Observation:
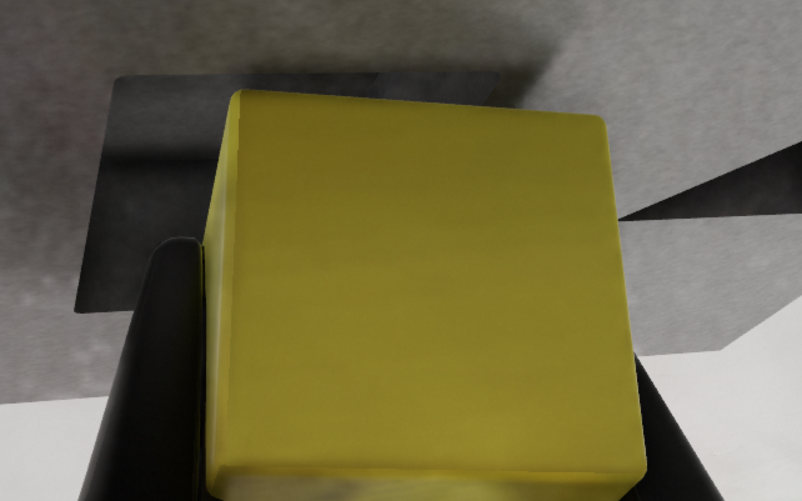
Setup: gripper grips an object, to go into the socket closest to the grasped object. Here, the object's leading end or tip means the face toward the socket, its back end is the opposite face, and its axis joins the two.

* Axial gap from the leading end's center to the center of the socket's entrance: 5 mm
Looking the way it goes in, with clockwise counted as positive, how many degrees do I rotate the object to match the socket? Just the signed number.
+2
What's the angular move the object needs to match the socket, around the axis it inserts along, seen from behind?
2 degrees clockwise
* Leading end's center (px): (362, 254)
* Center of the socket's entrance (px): (258, 209)
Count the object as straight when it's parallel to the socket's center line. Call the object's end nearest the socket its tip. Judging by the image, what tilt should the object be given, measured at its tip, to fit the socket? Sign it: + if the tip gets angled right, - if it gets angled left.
-6°
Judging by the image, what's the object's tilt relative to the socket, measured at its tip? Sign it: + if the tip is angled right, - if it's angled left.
6°
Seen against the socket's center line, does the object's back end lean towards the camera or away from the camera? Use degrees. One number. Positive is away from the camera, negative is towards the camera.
-7
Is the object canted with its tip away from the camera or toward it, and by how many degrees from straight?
Tip away from the camera, 7°
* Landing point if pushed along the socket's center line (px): (356, 199)
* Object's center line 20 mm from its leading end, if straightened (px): (388, 476)
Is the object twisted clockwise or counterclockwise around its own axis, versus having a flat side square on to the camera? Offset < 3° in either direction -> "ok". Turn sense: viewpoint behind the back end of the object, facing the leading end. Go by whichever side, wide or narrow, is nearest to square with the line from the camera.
Clockwise
